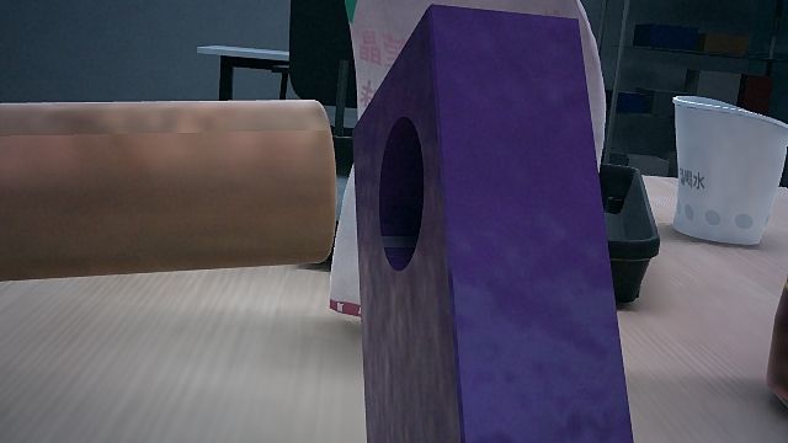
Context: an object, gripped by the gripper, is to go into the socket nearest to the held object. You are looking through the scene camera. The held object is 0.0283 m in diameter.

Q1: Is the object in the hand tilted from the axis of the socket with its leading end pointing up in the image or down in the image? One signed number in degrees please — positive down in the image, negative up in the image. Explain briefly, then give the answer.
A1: Leading end at (322, 181)
50 mm back along its center line: (14, 192)
If it were straight, that would be at (13, 169)
The difference has a component of 23.1 px down in the image
At about 6.27 px/mm, that's 23.1 / 6.27 = 3.7 mm
Its tail end leans asin(3.7 / 50) = 4° that way, so its leading end points up in the image
So: -4
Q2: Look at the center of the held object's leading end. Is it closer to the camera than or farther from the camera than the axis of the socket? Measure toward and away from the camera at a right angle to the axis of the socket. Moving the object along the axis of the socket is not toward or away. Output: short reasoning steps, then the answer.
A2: Leading end at (322, 181), socket at (399, 194)
Gap along the axis ≈ 17.8 mm
Pushed straight in, it lands at (419, 185)
Its miss has a component of 19.3 px closer to the camera
Scale that way ≈ 1.59 px/mm
Offset = 19.3 / 1.59 = 12.1 mm
So: Closer
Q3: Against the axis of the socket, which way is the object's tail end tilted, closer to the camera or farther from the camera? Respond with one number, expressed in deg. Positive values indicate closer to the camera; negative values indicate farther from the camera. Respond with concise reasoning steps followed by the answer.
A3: If it were straight, the object would be seen about 78° from end-on
It's seen about 80° from end-on
Its tail end leans 80 - 78 = 2° farther from the camera, so its leading end points closer to the camera
So: -2
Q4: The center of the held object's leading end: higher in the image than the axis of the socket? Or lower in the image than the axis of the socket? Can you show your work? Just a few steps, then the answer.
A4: Leading end at (322, 181), socket at (399, 194)
Gap along the axis ≈ 17.8 mm
Pushed straight in, it lands at (419, 185)
Its miss has a component of 9.3 px up in the image
Scale that way ≈ 5.35 px/mm
Offset = 9.3 / 5.35 = 1.7 mm
So: Higher
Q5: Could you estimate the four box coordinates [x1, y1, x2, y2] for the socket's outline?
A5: [379, 116, 423, 270]
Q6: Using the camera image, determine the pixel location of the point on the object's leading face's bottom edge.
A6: (325, 262)
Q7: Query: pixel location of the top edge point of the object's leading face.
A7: (319, 99)
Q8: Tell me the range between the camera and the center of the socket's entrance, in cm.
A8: 17.2 cm
